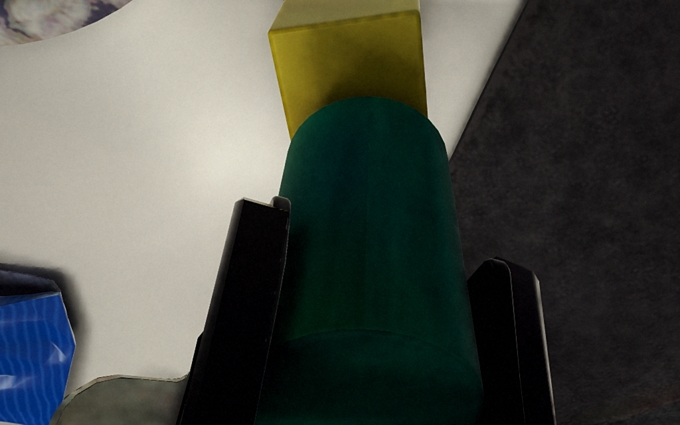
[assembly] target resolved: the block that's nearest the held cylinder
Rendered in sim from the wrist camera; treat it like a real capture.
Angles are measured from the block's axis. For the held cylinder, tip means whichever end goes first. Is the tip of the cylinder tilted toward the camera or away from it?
toward
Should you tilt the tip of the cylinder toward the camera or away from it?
away
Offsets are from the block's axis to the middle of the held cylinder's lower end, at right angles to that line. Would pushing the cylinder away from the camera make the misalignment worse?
Yes
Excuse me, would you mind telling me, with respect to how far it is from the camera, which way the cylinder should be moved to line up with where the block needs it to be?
Nearer the camera
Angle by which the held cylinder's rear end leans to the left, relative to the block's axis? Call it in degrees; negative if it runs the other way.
0
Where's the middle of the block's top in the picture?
(351, 91)
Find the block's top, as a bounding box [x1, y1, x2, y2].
[266, 10, 428, 160]
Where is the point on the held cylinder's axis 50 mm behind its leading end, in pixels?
(363, 381)
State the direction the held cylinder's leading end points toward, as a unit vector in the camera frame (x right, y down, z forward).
[0.04, -0.63, 0.77]
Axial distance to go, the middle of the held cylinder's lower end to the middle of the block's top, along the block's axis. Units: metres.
0.0136 m
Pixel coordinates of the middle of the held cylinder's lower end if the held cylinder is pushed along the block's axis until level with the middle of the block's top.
(367, 131)
